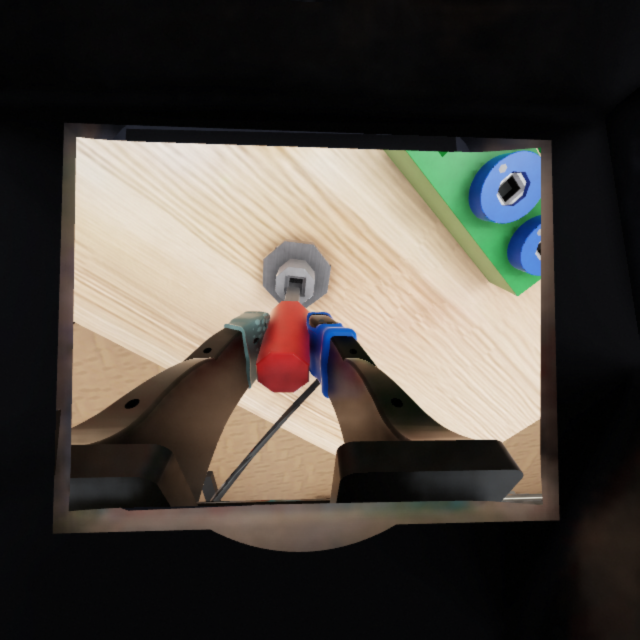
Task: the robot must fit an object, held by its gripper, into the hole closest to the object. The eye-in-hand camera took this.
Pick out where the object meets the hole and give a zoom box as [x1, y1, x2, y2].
[260, 230, 360, 330]
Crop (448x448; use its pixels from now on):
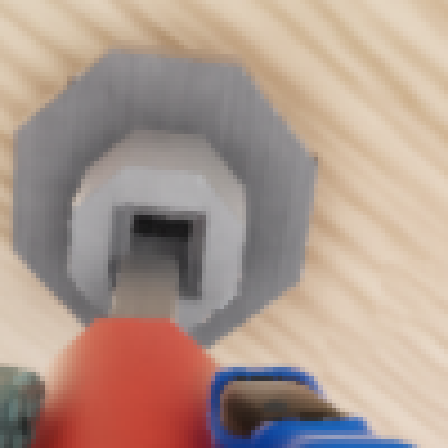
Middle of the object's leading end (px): [150, 277]
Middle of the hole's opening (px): [156, 252]
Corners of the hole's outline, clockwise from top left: [115, 206], [203, 215], [195, 297], [110, 288]
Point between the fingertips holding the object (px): [133, 418]
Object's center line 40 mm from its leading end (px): [132, 417]
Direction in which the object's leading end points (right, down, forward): [-0.04, -0.48, 0.88]
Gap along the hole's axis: 1.2 mm
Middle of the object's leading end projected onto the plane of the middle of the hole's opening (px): [151, 274]
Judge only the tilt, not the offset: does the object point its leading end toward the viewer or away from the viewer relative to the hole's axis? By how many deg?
Toward, 1°
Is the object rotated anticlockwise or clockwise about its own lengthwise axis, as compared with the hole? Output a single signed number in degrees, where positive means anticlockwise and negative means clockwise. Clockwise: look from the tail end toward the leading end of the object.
5
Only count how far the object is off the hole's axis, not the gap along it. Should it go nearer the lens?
Yes
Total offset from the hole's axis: 3.3 mm
